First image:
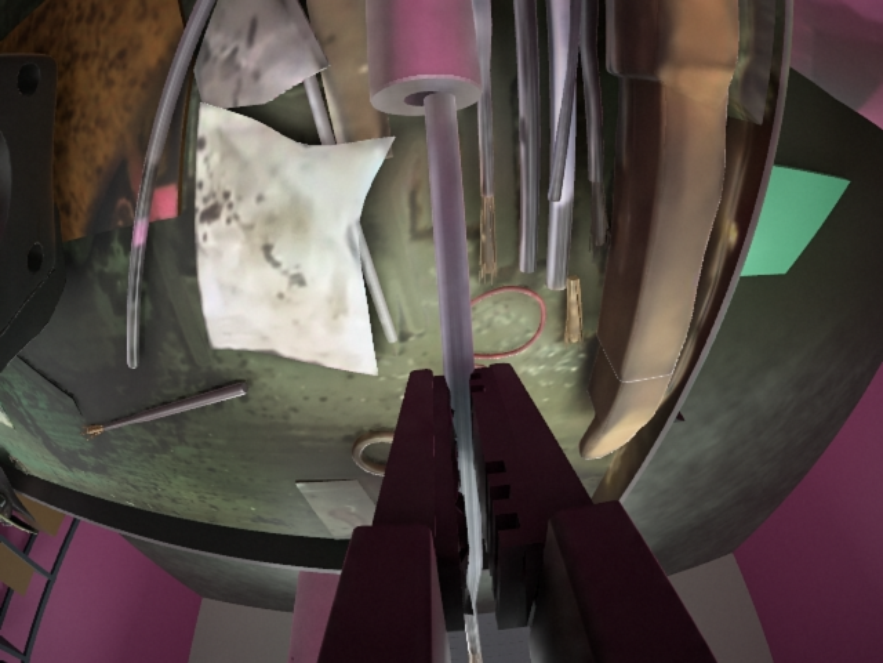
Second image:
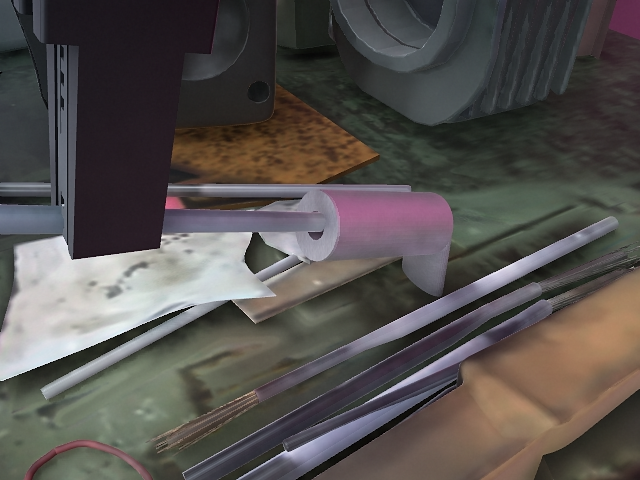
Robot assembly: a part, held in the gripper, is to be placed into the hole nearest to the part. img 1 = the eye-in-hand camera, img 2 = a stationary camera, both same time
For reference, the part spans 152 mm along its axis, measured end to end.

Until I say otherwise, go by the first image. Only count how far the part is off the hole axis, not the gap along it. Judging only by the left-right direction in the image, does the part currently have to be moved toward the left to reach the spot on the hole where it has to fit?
Yes

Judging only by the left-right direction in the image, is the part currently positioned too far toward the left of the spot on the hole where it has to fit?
No

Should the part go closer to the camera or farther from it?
Farther

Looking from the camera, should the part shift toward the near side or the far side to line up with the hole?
Far side

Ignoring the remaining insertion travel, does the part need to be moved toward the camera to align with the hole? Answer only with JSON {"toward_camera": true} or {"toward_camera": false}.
{"toward_camera": false}
